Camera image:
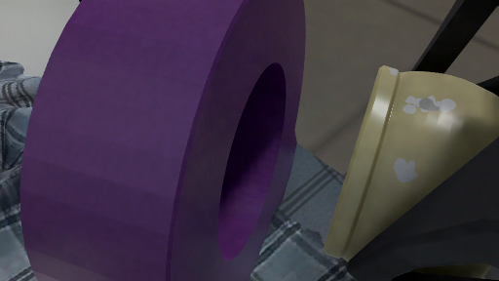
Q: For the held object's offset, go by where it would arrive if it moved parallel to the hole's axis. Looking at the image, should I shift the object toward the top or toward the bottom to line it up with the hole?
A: Shift it toward the bottom of the image.
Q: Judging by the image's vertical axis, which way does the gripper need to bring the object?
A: Down
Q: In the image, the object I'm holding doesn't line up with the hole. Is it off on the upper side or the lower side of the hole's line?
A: upper
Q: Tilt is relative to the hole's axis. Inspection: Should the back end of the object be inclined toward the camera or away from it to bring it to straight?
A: The back end should be inclined 2° toward the camera.
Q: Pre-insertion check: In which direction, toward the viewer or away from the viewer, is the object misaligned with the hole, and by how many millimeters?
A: Toward the viewer, 2.9 mm
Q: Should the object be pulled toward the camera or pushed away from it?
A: pushed
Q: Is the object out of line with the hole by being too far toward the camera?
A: Yes
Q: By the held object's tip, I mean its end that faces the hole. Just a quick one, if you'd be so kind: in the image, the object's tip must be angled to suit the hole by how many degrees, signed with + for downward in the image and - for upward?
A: +3°
